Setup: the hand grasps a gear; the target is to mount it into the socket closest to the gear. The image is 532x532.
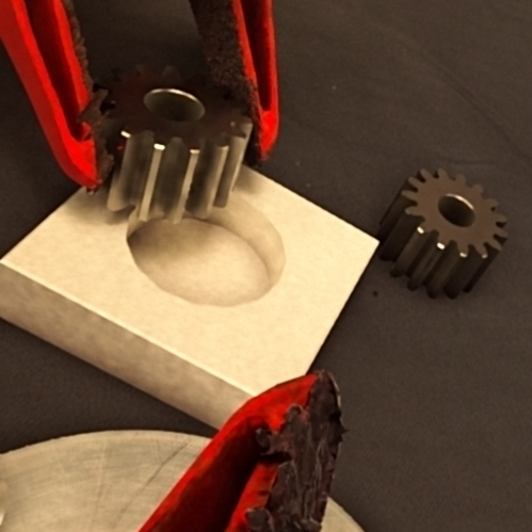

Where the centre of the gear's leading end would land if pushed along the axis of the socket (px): (152, 190)
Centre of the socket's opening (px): (209, 243)
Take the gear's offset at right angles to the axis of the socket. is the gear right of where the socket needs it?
no
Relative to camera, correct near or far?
Near
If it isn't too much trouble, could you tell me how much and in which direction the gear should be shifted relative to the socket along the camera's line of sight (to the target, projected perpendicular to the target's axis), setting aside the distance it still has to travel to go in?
12.6 mm toward the camera
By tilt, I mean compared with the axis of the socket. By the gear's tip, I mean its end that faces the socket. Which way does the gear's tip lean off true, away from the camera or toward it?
Toward
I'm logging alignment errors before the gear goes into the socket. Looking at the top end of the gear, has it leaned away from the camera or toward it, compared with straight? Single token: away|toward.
away
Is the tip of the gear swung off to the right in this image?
Yes.
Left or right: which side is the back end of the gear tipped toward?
Left
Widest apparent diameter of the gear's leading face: 159 px
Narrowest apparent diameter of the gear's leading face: 87 px
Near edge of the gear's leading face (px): (135, 219)
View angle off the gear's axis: 53.7°
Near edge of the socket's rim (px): (188, 301)
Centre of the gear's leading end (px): (157, 177)
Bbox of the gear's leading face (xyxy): [75, 134, 232, 224]
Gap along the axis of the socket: 5.7 mm
